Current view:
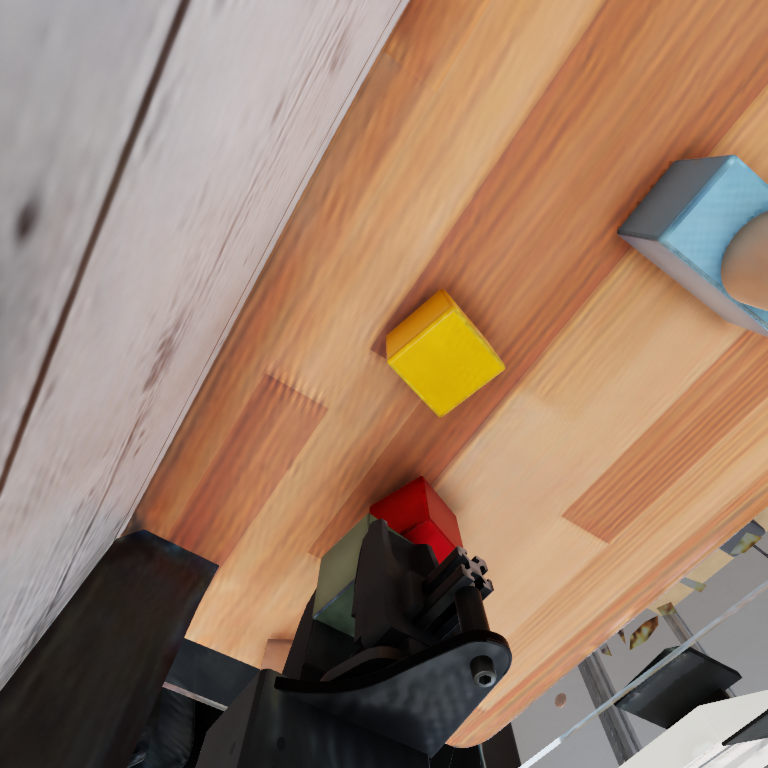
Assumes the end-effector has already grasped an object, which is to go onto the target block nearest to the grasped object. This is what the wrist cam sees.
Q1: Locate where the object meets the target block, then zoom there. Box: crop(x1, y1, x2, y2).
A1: crop(170, 380, 530, 740)
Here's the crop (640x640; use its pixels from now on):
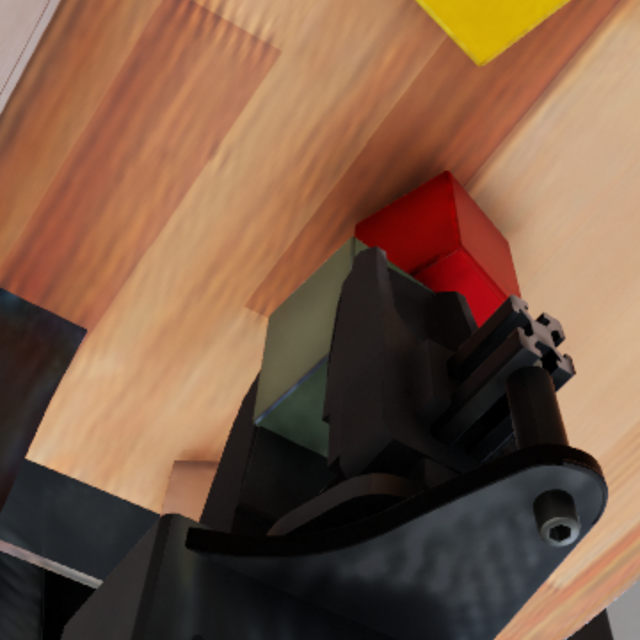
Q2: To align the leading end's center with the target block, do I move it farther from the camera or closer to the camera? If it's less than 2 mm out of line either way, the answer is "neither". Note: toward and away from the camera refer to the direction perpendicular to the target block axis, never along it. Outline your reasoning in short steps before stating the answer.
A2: Leading end at [360, 309], target block at [440, 317]
Gap along the axis ≈ 3.9 mm
Pushed straight on, it lands at [360, 296]
Its miss has a component of 24.4 px closer to the camera
Scale that way ≈ 3.39 px/mm
Offset = 24.4 / 3.39 = 7.2 mm
Final answer: Farther
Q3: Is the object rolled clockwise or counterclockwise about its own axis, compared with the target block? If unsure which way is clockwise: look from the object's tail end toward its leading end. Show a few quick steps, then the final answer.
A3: Across its leading end, its midline runs from [309, 274] to [409, 341]
Matched to the target block, that would run from [320, 266] to [398, 349]
So it's rolled about 13° counterclockwise
Final answer: Counterclockwise
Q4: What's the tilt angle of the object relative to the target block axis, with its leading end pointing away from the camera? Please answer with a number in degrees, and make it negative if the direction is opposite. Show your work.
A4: If it were straight, the object would be seen about 44° from end-on
It's seen about 43° from end-on
Its tail end leans 44 - 43 = 1° closer to the camera, so its leading end points farther from the camera
Final answer: 1
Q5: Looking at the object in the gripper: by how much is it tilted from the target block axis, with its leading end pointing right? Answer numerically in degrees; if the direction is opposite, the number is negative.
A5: -1
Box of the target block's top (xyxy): [349, 244, 530, 384]
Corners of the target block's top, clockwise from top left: [349, 307], [459, 244], [530, 327], [423, 384]
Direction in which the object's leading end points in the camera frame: [-0.02, -0.38, 0.93]
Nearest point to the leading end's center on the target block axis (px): [441, 330]
